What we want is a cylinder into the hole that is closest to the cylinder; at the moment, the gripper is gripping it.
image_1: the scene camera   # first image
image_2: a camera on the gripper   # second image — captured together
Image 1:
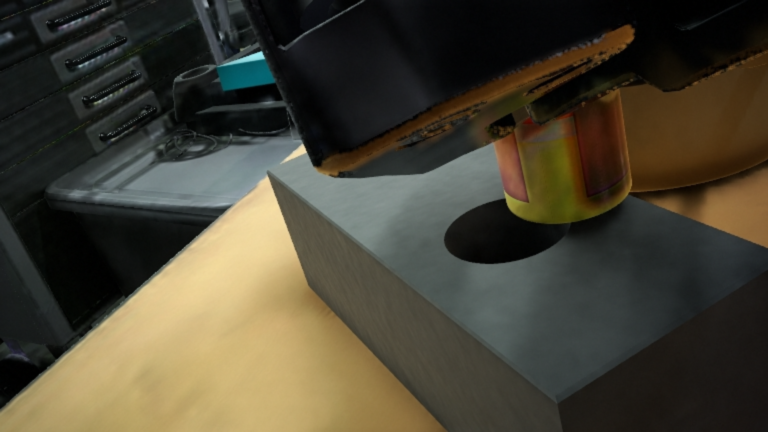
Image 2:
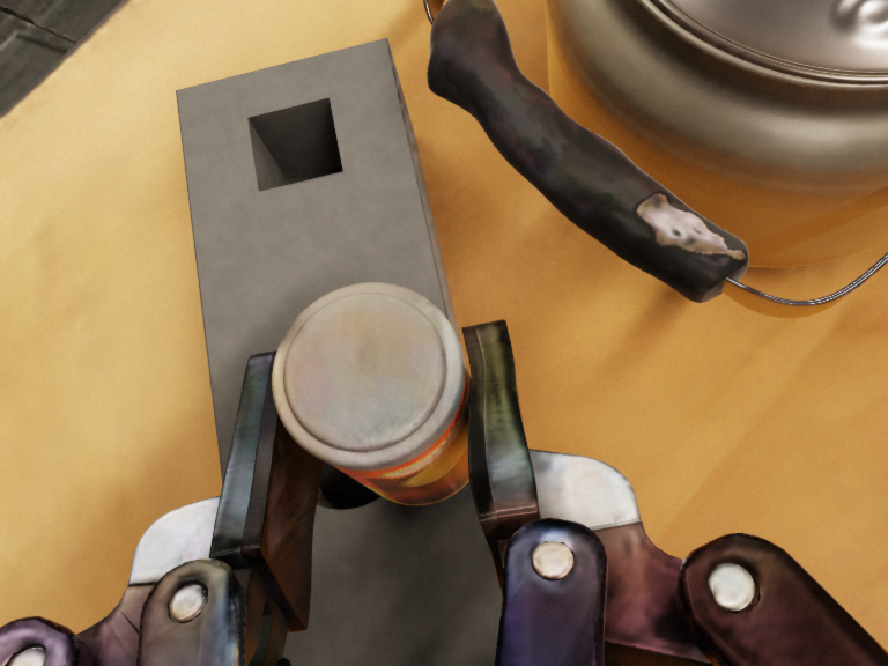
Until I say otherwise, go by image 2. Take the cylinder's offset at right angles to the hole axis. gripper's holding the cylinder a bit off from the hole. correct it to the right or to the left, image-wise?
to the left
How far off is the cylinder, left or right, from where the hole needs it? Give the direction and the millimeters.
15 mm right
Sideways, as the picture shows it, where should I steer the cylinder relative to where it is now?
Further left
